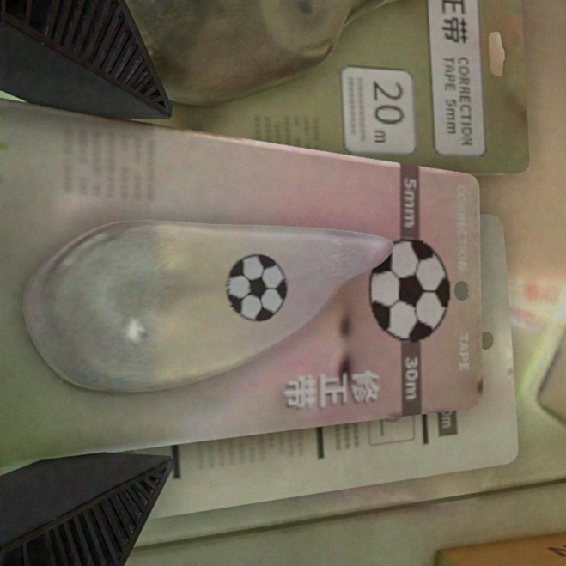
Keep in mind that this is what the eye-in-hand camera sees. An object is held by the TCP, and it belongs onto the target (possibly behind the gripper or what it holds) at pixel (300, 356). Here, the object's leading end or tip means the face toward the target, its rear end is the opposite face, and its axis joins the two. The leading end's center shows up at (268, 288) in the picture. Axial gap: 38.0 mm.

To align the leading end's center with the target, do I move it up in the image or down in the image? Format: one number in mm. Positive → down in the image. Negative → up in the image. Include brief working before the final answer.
Leading end at (268, 288), target at (300, 356)
Gap along the axis ≈ 38.0 mm
Pushed straight on, it lands at (244, 291)
Its miss has a component of 65.9 px up in the image
Scale that way ≈ 3.06 px/mm
Offset = 65.9 / 3.06 = 21.5 mm
So: 21.5
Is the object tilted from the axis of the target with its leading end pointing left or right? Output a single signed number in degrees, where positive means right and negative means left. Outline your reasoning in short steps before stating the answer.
Leading end at (268, 288)
10 mm back along its center line: (287, 288)
If it were straight, that would be at (276, 287)
The difference has a component of 11.9 px right
At about 3.75 px/mm, that's 11.9 / 3.75 = 3.2 mm
Its rear end leans asin(3.2 / 10) = 19° that way, so its leading end points left
So: -19
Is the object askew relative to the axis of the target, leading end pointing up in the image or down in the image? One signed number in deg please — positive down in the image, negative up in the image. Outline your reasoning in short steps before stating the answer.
Leading end at (268, 288)
10 mm back along its center line: (287, 288)
If it were straight, that would be at (276, 287)
The difference has a component of 0.8 px down in the image
At about 3.76 px/mm, that's 0.8 / 3.76 = 0.2 mm
Its rear end leans asin(0.2 / 10) = 1° that way, so its leading end points up in the image
So: -1
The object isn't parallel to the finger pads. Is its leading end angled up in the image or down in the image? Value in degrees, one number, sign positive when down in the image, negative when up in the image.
0
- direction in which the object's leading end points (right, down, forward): [-0.67, -0.02, 0.74]
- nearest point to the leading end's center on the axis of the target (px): (332, 364)
